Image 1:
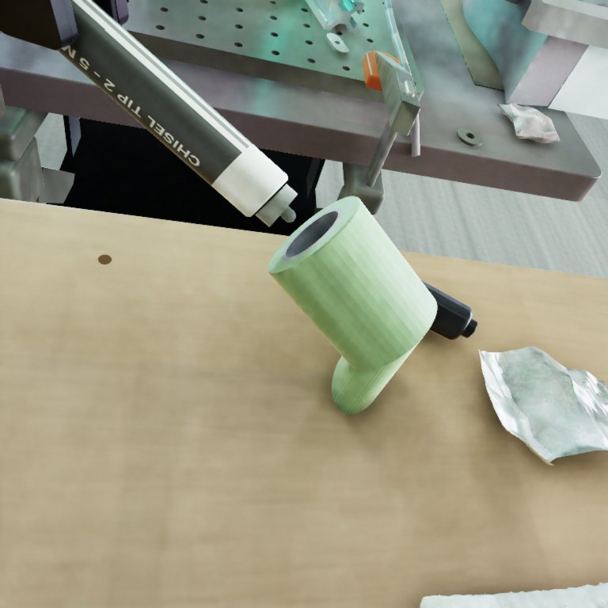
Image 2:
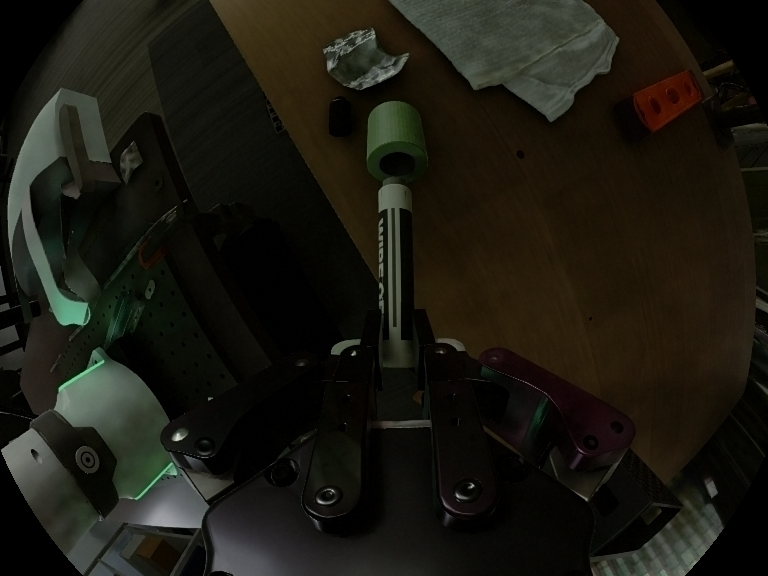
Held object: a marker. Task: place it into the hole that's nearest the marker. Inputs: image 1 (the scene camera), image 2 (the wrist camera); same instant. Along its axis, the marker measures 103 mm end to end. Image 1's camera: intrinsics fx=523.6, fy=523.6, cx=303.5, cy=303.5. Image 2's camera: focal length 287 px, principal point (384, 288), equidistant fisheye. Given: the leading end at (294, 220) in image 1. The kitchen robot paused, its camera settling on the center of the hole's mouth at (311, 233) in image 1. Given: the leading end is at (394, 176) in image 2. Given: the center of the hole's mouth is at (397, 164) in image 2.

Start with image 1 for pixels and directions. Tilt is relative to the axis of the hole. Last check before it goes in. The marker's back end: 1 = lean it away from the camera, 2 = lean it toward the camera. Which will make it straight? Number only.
2

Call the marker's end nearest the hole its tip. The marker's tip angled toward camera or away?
toward

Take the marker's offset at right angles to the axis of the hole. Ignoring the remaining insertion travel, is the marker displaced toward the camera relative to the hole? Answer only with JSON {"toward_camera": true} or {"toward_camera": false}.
{"toward_camera": false}

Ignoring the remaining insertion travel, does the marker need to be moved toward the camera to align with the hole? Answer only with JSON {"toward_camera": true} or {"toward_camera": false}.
{"toward_camera": true}

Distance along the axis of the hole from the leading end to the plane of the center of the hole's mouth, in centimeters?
0.56 cm

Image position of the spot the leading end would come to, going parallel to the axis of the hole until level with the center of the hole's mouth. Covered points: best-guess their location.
(305, 234)

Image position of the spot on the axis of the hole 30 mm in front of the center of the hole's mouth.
(244, 152)

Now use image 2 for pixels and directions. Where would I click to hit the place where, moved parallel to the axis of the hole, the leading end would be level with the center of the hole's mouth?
(394, 169)

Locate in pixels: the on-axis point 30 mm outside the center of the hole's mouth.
(400, 206)

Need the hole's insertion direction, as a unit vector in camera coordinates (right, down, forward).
[-0.02, -0.93, 0.36]

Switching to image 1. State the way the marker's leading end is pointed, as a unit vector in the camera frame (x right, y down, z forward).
[0.74, 0.65, 0.17]

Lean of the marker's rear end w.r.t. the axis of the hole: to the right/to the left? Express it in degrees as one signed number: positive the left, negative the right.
9

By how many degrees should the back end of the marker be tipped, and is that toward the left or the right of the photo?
9°, toward the right.

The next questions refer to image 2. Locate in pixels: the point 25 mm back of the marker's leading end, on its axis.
(395, 216)

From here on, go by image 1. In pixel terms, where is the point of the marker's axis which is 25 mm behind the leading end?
(230, 162)

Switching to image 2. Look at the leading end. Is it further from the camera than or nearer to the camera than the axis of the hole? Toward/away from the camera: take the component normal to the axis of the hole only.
Further

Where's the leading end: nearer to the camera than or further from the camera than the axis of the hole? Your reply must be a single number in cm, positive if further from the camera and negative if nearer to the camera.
0.36
